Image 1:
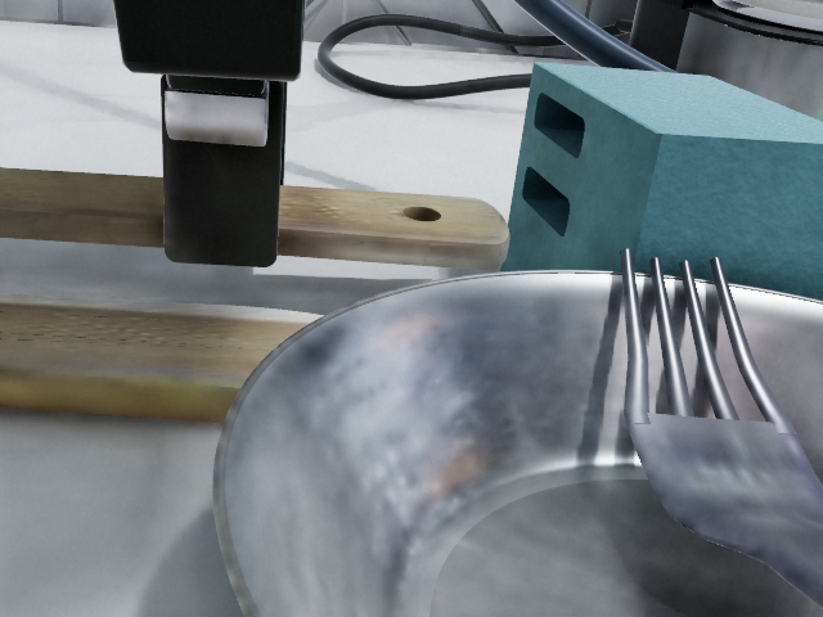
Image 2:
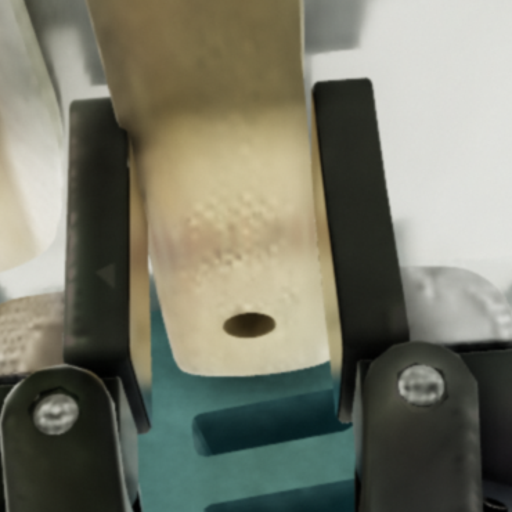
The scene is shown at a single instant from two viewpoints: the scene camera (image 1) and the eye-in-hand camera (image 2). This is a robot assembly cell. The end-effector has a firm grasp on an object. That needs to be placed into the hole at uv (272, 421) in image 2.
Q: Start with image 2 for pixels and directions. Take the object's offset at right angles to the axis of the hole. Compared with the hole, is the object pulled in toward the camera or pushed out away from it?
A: Pushed out
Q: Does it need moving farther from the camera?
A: No.
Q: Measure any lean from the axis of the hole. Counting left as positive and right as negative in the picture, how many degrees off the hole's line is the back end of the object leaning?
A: -5.0°
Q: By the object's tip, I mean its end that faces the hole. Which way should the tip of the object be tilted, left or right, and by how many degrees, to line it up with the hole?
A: Right, 5.0 degrees
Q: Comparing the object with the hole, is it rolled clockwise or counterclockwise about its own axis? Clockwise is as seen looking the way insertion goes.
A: clockwise
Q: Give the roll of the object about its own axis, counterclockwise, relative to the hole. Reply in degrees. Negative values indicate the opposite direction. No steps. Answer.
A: -3.9
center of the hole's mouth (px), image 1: [544, 199]
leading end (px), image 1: [505, 233]
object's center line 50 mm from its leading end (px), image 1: [276, 220]
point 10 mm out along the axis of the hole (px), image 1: [501, 197]
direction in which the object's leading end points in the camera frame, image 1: [0.99, 0.04, 0.16]
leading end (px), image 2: [259, 360]
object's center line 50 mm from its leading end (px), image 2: [233, 193]
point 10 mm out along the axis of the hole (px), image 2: [263, 398]
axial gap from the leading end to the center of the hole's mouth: 7.7 mm
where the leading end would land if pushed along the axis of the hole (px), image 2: [266, 379]
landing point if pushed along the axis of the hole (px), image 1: [538, 234]
